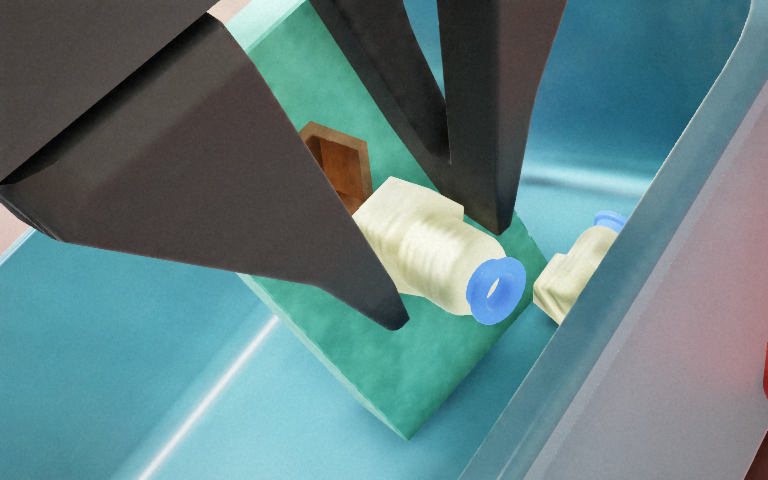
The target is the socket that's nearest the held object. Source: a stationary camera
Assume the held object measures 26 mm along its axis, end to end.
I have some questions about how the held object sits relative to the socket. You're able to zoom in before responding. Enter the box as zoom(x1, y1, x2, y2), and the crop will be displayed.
zoom(190, 10, 600, 420)
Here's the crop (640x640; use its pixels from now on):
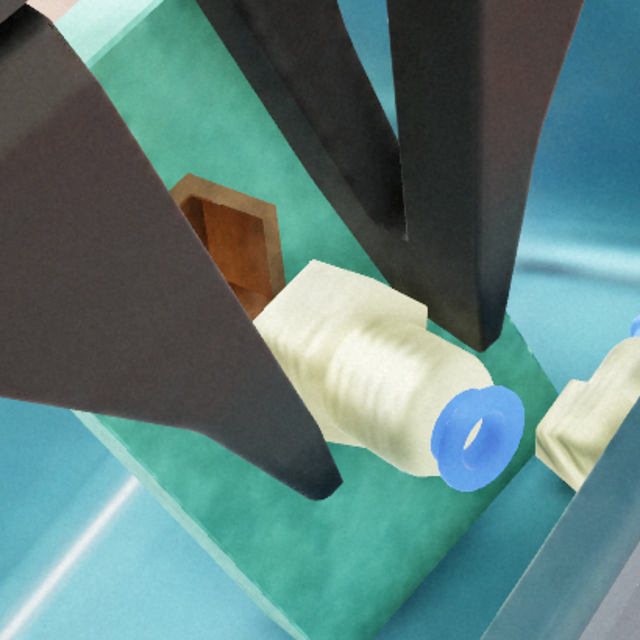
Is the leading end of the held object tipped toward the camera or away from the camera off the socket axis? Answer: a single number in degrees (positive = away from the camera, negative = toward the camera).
-12
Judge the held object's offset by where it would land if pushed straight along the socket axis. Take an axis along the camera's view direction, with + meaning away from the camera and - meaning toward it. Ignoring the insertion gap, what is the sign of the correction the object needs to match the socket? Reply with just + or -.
-
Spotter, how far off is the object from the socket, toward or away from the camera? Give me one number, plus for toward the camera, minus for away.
-3.4 mm
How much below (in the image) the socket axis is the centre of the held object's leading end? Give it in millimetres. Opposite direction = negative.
1.3
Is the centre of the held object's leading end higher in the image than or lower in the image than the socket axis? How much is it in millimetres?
1.3 mm lower
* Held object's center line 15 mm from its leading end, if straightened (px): (392, 374)
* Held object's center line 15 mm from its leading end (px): (407, 395)
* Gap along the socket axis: 19.6 mm
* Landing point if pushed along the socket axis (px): (222, 298)
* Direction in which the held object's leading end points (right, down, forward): [-0.63, -0.39, 0.67]
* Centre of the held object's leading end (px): (310, 337)
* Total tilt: 13°
